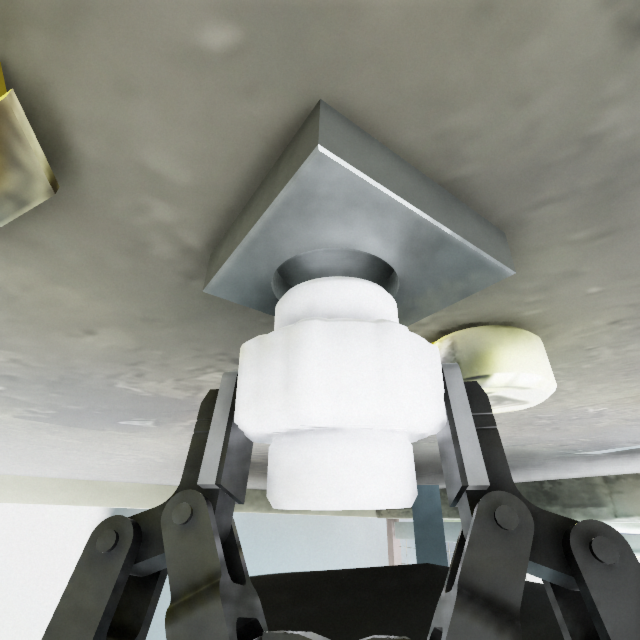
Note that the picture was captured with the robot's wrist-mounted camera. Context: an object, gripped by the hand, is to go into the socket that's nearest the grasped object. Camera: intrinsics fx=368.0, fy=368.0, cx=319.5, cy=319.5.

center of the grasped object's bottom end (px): [335, 305]
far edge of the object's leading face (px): [335, 328]
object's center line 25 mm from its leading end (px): [337, 372]
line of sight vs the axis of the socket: 56°
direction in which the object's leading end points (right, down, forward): [-0.01, -0.91, 0.42]
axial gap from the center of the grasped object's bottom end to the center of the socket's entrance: 4 mm
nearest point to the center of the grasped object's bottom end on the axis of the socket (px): [334, 298]
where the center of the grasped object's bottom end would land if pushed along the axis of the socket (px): [335, 295]

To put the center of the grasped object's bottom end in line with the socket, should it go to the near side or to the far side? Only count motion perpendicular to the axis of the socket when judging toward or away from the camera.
near side

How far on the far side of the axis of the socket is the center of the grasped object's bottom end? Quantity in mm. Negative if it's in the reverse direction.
4

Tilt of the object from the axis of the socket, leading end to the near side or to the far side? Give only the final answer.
near side

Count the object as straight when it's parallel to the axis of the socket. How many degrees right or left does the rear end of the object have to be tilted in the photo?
2° left.
